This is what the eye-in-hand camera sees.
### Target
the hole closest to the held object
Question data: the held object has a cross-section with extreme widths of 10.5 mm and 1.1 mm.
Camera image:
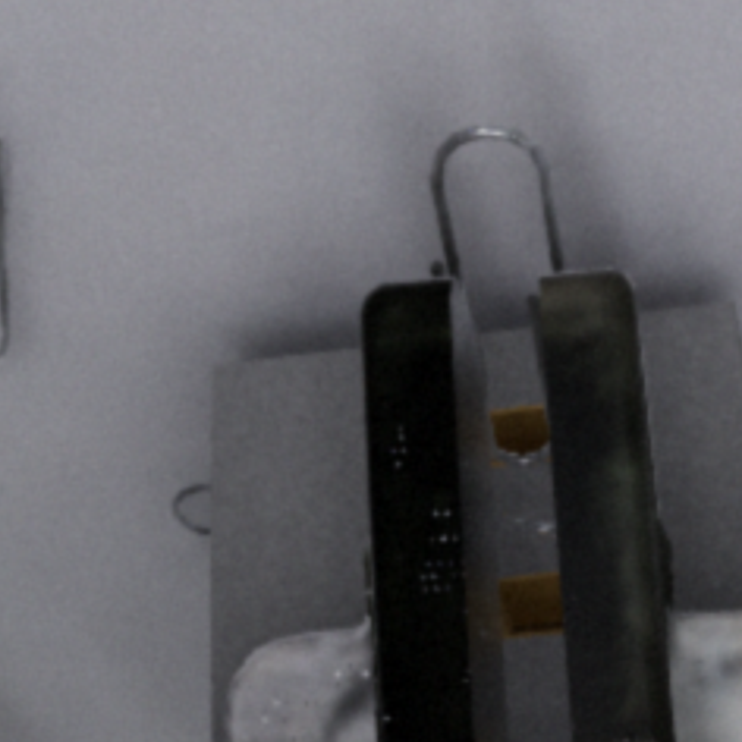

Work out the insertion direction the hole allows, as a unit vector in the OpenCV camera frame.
[0.08, 0.59, 0.80]
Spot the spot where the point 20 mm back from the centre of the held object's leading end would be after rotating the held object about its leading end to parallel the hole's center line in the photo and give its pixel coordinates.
[520, 444]
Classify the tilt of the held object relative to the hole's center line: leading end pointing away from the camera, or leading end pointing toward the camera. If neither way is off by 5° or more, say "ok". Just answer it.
Toward
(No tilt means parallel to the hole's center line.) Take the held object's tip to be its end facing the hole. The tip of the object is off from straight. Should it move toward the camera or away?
away
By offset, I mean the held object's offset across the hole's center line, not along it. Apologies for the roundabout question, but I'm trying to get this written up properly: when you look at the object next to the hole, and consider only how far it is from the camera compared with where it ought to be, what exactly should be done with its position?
Move it closer to the camera
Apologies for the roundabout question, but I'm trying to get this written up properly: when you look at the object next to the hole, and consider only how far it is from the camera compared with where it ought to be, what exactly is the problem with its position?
It's too far from the camera
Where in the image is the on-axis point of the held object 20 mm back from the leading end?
[521, 391]
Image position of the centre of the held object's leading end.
[547, 531]
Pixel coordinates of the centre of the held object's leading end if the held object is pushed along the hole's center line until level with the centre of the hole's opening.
[561, 576]
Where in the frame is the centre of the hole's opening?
[565, 601]
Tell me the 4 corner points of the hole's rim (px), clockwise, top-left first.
[487, 583], [638, 565], [644, 619], [492, 637]
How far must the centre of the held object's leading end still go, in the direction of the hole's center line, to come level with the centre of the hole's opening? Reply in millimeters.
12.9 mm
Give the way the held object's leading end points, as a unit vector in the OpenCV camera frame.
[0.09, 0.78, 0.62]
